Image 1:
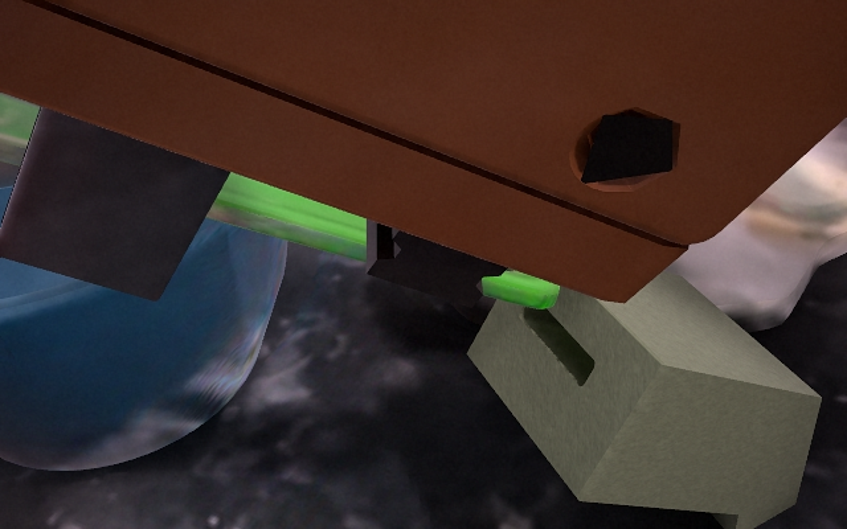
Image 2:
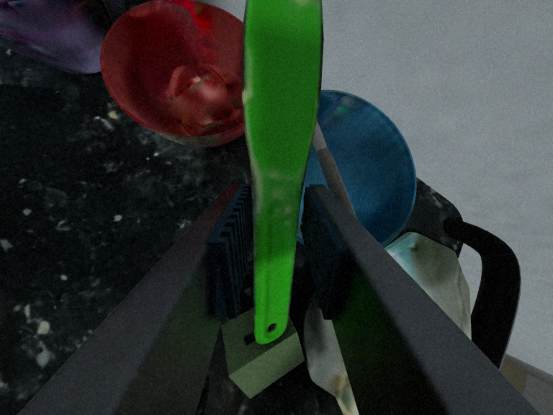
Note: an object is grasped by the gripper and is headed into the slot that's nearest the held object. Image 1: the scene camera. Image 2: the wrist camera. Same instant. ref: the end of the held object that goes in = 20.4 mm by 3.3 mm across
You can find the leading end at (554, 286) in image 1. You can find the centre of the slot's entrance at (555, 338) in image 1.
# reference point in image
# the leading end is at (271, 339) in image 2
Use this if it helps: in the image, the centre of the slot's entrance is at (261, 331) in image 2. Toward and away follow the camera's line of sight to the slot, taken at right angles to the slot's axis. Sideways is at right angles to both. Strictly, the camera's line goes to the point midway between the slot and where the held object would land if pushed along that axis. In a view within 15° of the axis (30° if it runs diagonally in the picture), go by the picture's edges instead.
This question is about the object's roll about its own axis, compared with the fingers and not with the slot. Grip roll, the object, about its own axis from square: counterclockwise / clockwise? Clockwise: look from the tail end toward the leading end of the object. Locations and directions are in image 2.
counterclockwise
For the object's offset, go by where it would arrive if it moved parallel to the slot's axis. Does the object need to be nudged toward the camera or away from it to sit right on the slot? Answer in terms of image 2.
Away from it
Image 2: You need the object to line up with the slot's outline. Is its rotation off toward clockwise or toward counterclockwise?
It's off toward counterclockwise.
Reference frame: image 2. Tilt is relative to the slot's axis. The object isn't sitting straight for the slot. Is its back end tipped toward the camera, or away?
Away
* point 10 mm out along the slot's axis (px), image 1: (512, 329)
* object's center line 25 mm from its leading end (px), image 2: (273, 306)
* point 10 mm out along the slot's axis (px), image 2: (257, 323)
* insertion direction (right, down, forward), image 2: [0.19, 0.84, 0.50]
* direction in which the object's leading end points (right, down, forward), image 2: [-0.05, 0.94, 0.33]
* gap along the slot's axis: 3 mm
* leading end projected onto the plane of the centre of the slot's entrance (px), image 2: (272, 341)
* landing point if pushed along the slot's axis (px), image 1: (565, 289)
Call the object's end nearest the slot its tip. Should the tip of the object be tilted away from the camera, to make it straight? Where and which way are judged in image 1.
Yes
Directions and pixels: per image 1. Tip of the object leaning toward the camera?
Yes
